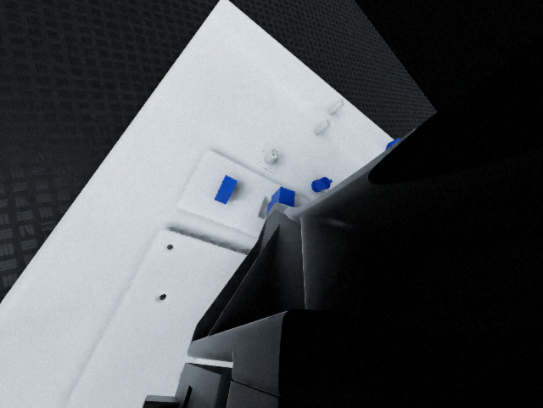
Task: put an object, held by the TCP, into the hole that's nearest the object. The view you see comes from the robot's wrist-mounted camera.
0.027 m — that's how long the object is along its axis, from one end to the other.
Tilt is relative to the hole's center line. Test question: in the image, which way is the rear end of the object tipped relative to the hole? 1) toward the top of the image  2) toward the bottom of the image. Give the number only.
1
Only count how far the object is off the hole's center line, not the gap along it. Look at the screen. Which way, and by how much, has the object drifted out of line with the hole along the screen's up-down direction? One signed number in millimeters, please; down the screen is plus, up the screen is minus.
+6 mm
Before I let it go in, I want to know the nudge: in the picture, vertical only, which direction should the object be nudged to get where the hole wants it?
Up
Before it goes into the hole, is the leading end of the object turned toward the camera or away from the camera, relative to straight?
toward
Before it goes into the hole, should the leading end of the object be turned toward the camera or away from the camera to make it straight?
away
